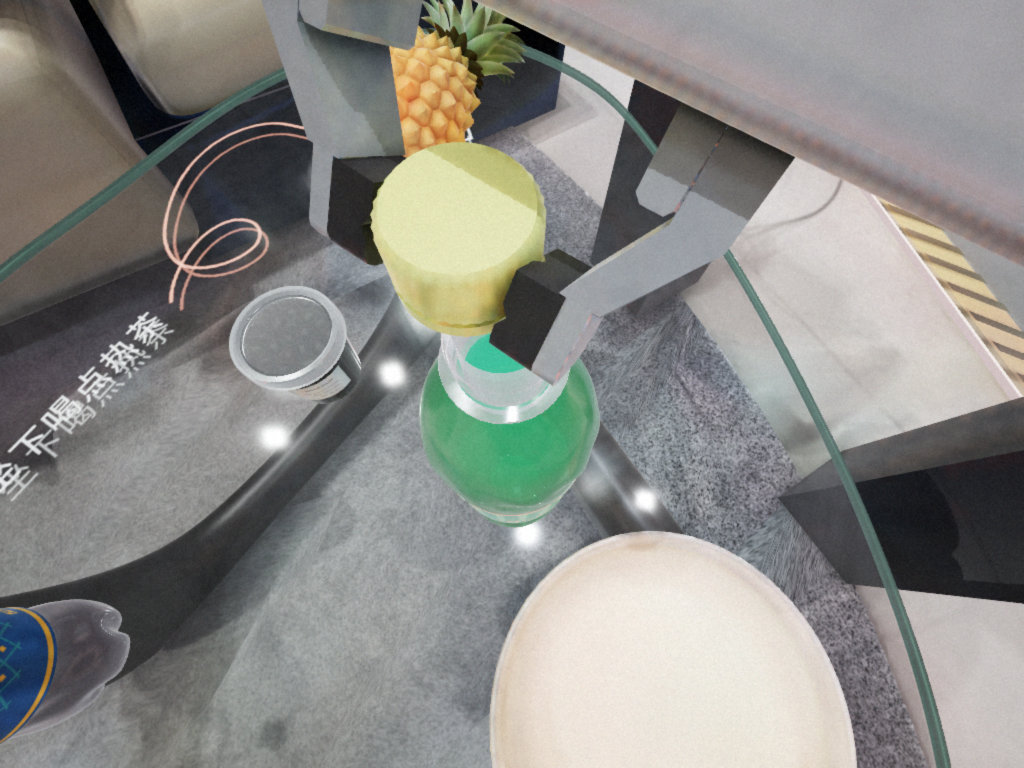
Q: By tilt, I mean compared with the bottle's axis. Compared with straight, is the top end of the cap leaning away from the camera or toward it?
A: Toward

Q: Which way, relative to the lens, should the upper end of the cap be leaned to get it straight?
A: Away from the lens

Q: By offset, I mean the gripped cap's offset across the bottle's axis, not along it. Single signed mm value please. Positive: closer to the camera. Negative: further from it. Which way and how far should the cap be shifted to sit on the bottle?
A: 11.8

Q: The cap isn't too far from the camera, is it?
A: Yes, it is.

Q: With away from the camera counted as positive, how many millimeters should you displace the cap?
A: -11.8 mm

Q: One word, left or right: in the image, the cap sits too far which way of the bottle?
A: left

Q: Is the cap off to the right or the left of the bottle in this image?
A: The left

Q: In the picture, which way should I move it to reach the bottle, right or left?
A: right
